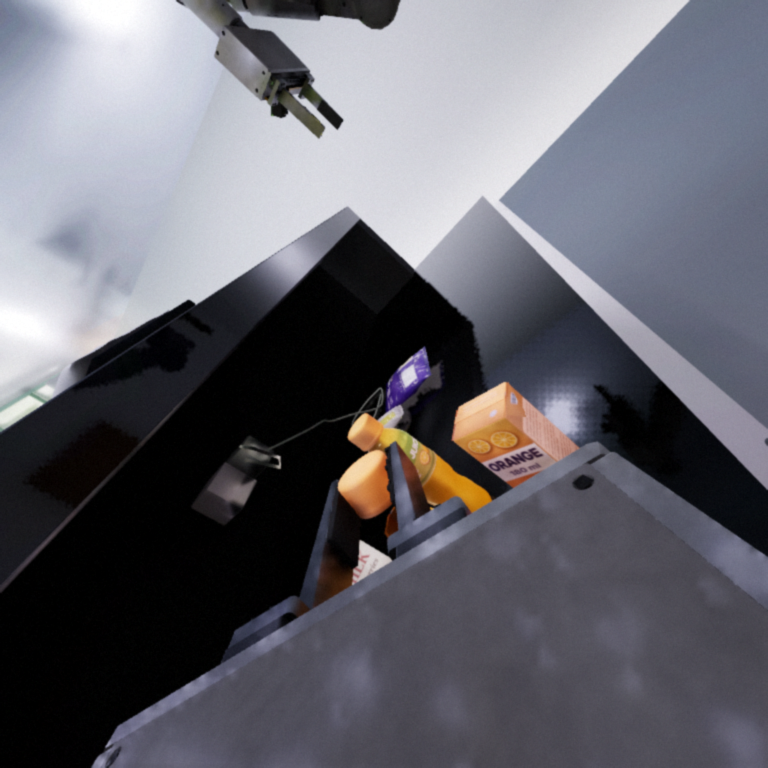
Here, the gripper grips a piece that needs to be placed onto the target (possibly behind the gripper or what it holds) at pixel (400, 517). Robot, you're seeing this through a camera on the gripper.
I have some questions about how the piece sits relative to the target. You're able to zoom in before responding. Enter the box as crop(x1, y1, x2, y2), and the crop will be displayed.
crop(320, 470, 440, 590)
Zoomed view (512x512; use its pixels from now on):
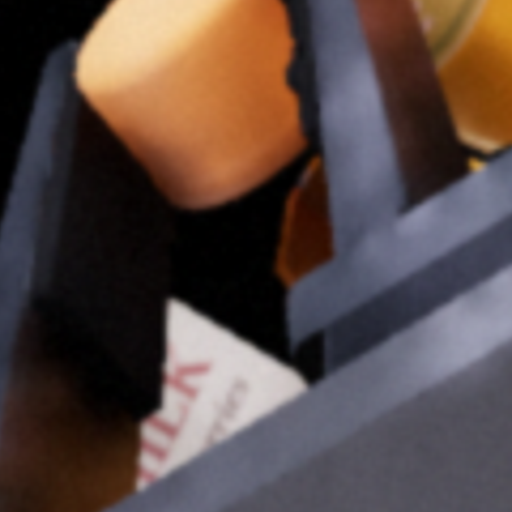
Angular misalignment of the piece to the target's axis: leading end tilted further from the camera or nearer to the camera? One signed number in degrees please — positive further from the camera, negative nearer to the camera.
-1
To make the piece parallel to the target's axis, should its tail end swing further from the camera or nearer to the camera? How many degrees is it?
Nearer, 1 degree
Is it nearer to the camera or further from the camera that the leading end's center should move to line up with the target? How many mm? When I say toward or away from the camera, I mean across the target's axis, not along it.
Nearer, 5.0 mm
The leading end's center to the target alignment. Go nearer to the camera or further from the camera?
Nearer
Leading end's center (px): (262, 108)
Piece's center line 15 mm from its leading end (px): (188, 20)
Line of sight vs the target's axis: 59 degrees
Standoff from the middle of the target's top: 13.3 mm
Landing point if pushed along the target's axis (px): (342, 161)
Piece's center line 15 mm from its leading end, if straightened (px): (168, 46)
